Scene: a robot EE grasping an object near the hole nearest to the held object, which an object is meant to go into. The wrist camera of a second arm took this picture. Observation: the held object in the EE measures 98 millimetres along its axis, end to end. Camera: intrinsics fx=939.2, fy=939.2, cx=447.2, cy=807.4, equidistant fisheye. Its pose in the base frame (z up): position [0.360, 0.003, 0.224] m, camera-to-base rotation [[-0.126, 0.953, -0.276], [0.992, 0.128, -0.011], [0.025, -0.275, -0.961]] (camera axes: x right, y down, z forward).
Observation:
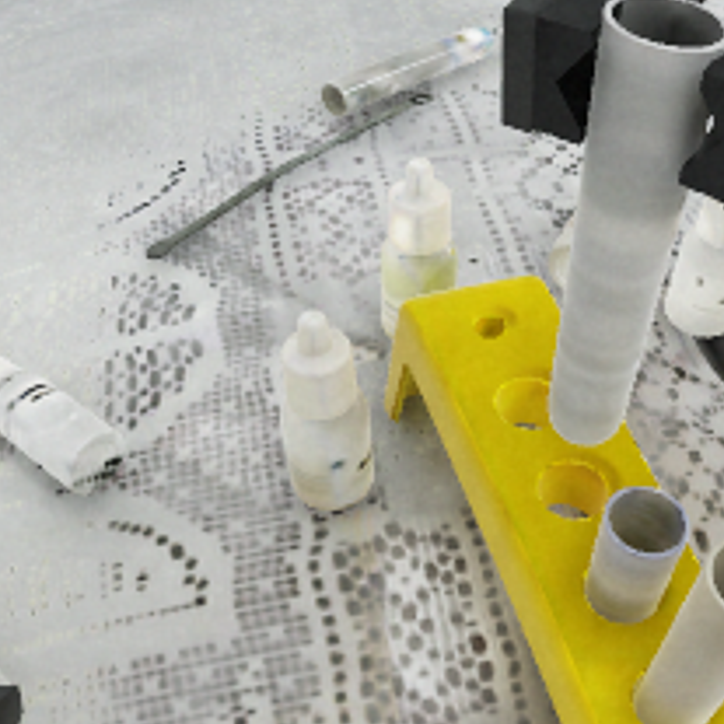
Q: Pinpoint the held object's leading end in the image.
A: [582, 424]
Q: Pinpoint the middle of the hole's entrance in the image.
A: [573, 489]
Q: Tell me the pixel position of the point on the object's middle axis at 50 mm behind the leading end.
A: [618, 257]
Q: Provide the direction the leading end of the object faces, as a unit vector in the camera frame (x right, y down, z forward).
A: [0.00, 0.21, 0.98]
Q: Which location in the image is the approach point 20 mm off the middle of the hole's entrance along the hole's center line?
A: [586, 435]
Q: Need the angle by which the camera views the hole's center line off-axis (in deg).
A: 37°
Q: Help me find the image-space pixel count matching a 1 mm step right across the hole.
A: 4.4
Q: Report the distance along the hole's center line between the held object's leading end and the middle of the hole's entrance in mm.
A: 19.7 mm
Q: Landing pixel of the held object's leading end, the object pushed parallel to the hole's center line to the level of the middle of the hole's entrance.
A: [569, 478]
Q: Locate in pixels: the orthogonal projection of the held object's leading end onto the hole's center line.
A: [586, 436]
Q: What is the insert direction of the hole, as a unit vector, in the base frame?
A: [0.00, 0.00, -1.00]
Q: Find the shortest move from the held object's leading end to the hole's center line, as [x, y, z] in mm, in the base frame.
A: [3.1, 1.0, 0.0]
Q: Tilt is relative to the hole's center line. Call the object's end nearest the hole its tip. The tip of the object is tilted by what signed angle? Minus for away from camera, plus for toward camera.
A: -4°
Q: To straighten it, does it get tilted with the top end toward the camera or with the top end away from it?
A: Top away
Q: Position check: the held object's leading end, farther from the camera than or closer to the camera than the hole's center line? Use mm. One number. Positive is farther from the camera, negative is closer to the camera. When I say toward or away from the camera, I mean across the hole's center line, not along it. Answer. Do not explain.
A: 3.0
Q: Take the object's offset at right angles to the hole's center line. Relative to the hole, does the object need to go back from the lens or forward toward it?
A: Forward toward the lens, 3.0 mm.
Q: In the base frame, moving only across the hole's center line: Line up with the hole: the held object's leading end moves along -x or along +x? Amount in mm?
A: +x, 3.1 mm
